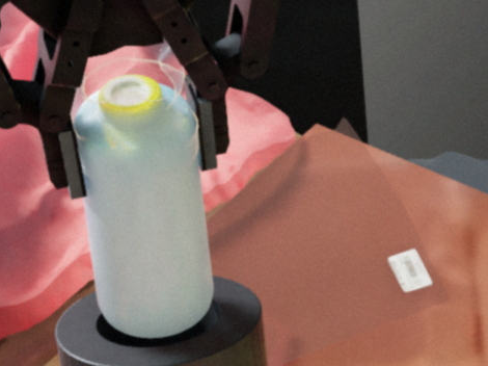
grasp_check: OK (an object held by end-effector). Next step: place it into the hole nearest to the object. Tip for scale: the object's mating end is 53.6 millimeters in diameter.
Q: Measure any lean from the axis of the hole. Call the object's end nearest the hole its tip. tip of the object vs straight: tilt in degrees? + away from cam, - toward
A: +18.2°
